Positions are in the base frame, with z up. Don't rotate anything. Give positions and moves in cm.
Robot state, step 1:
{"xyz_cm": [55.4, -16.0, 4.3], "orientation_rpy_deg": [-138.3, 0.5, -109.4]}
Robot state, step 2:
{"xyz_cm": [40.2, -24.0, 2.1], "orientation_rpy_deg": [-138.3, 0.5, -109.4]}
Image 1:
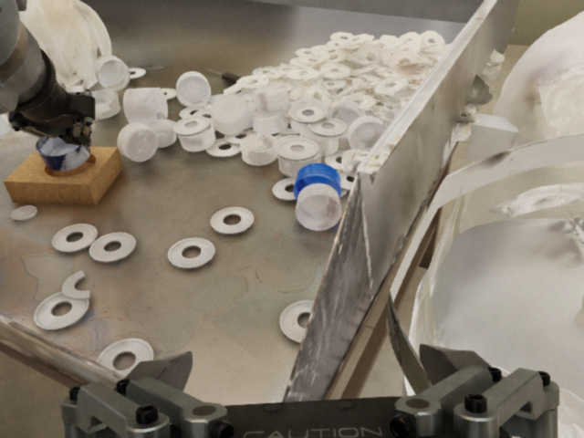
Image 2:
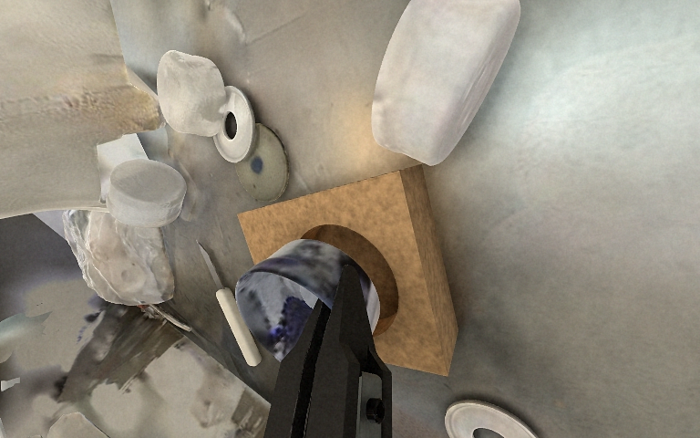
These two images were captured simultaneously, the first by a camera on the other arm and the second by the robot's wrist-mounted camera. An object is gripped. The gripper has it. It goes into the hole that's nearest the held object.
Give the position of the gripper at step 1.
[55.4, -16.0, 4.3]
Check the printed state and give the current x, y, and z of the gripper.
[40.2, -24.0, 2.1]
